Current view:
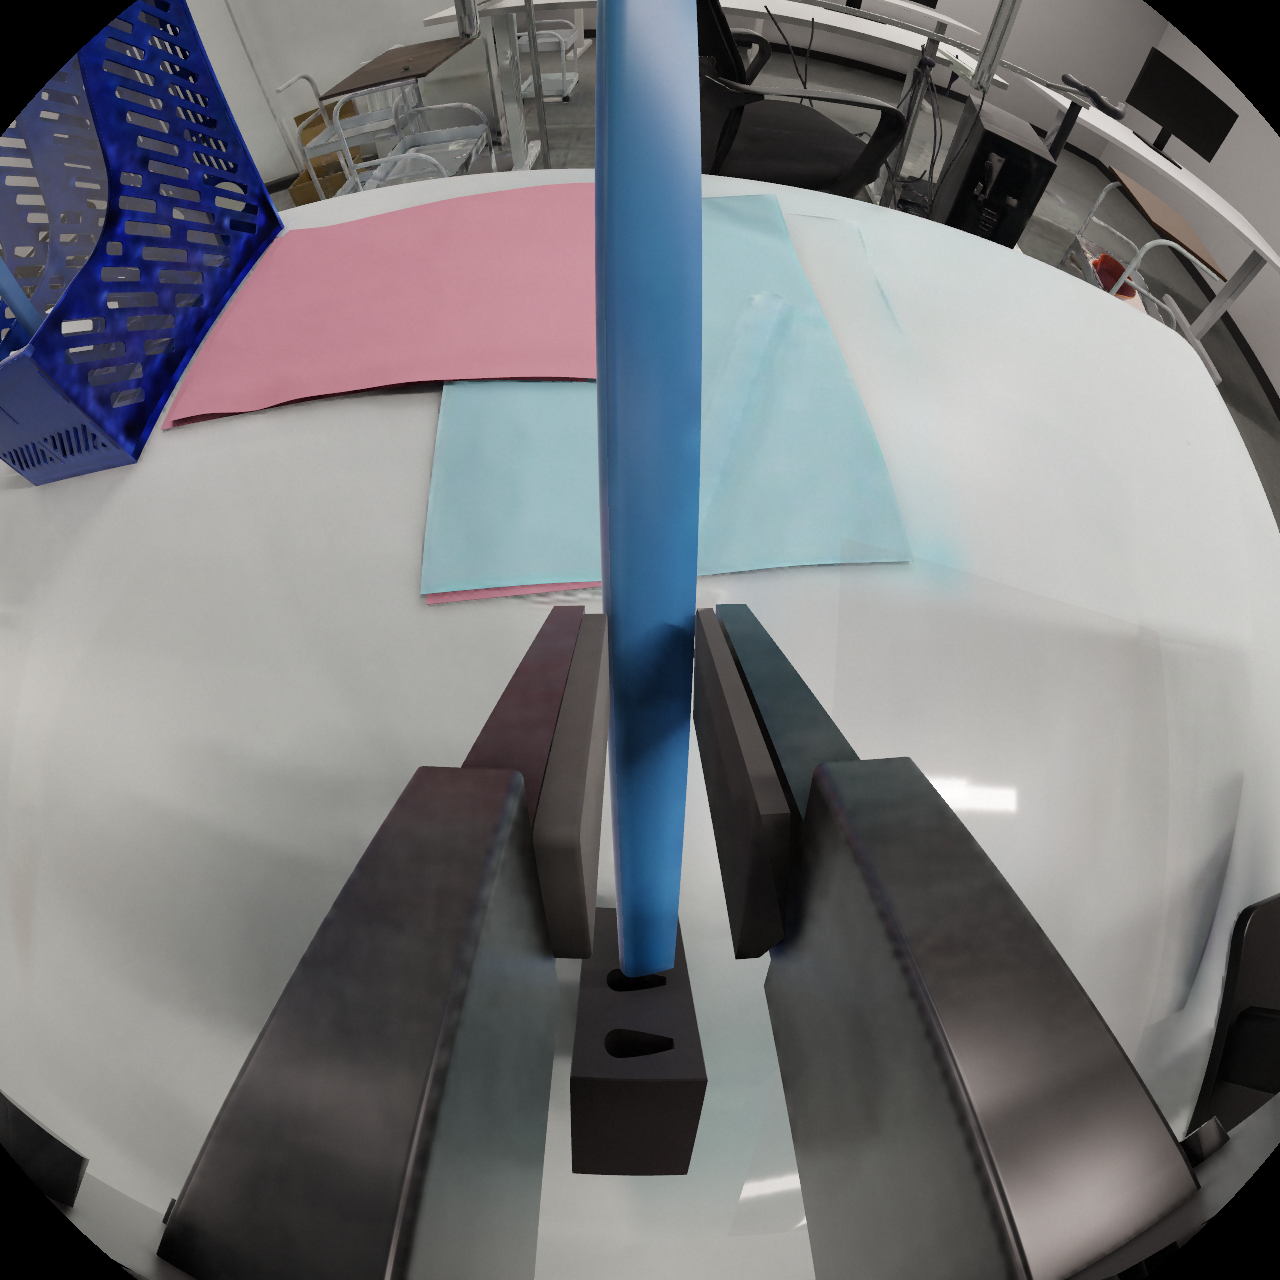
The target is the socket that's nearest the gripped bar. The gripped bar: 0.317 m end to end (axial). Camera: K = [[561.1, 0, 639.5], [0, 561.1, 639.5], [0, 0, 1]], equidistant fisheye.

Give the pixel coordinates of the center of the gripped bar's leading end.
(646, 964)
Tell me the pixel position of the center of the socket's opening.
(636, 980)
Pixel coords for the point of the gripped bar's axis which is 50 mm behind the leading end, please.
(647, 826)
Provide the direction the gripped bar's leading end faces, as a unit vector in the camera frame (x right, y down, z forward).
[0.00, 0.89, 0.45]
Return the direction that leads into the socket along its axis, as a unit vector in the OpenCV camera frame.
[-0.06, 1.00, 0.08]
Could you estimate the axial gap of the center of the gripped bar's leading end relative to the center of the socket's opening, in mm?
6.9 mm
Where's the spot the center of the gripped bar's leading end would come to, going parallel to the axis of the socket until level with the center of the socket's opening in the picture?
(644, 984)
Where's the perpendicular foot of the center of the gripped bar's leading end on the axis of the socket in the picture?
(637, 959)
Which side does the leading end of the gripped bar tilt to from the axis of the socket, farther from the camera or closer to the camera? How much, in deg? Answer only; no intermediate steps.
farther, 22.1°
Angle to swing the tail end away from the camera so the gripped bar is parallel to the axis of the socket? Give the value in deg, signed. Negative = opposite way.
22.1
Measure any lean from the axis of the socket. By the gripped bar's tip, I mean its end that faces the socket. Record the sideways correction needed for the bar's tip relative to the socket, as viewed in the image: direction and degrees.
Left, 2.2°
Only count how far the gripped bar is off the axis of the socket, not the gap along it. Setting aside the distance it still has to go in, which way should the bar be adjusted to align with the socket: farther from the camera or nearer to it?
Farther
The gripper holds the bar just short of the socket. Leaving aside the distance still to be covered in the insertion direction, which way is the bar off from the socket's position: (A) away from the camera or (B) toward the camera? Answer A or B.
B
